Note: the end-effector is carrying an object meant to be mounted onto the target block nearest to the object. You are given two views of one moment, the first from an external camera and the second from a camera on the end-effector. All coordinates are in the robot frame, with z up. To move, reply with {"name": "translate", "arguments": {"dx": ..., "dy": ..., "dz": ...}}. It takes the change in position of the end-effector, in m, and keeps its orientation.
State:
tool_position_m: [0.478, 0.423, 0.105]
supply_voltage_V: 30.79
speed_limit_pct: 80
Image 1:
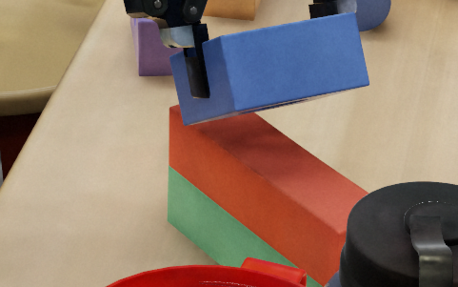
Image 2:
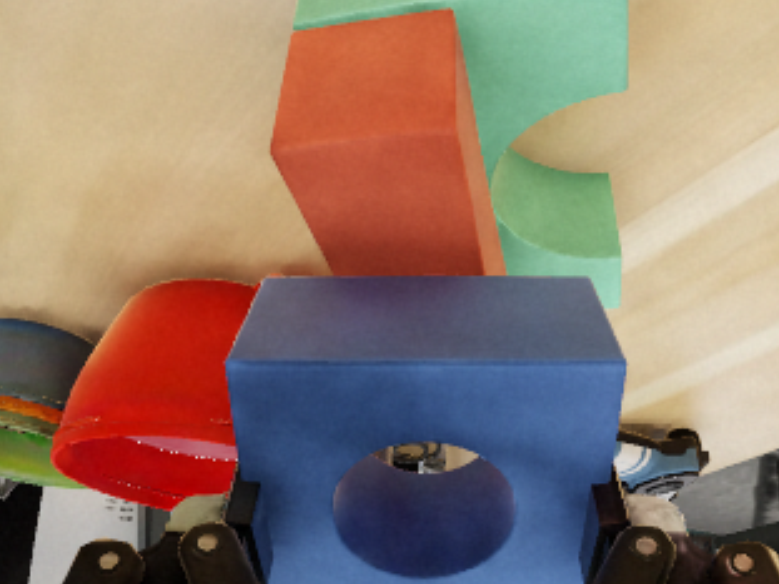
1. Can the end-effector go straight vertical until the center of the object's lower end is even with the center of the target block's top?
{"name": "translate", "arguments": {"dx": 0.000, "dy": 0.000, "dz": -0.028}}
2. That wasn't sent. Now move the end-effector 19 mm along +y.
{"name": "translate", "arguments": {"dx": 0.000, "dy": 0.019, "dz": 0.000}}
